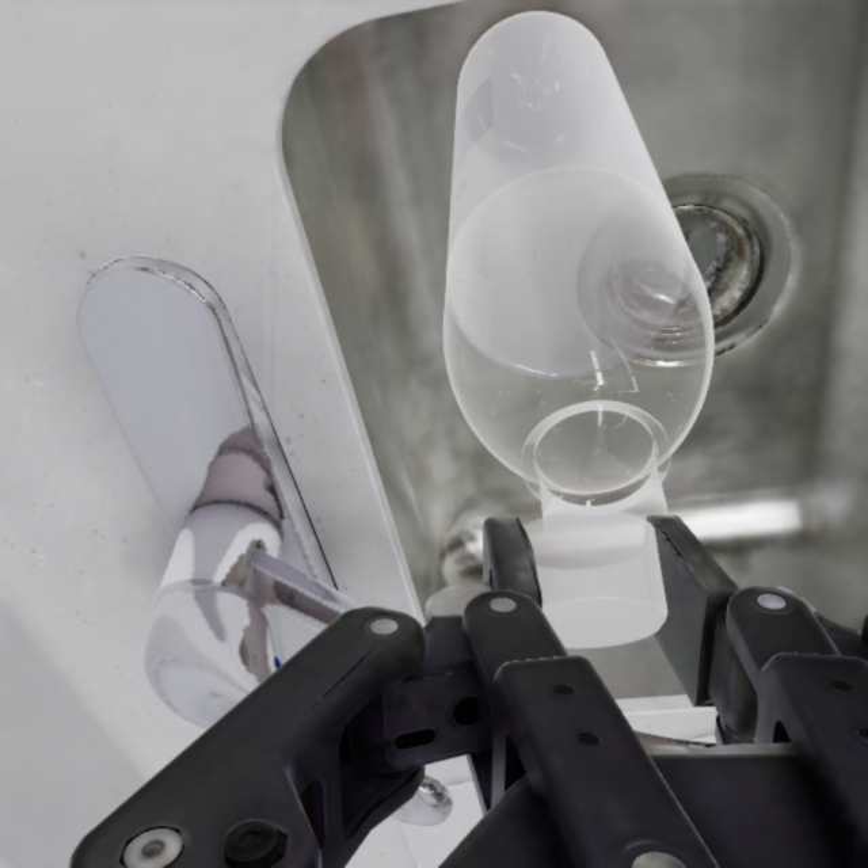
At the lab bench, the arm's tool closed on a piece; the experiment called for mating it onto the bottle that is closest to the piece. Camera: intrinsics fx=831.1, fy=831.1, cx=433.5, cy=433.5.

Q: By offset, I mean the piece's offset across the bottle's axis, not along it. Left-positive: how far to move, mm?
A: -5.3 mm
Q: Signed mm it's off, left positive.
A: 5.3 mm
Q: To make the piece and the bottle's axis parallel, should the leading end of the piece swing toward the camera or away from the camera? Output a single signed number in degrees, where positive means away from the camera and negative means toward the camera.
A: 19
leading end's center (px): [581, 541]
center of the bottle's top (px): [595, 464]
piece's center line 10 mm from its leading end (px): [586, 588]
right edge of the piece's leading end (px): [656, 534]
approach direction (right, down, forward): [0.04, -0.63, 0.77]
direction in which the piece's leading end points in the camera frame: [-0.01, -0.85, 0.52]
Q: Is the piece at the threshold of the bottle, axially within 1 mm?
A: no
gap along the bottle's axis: 22.7 mm
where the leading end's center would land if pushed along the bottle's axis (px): [571, 467]
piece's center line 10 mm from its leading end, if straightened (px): [586, 579]
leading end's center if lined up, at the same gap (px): [608, 539]
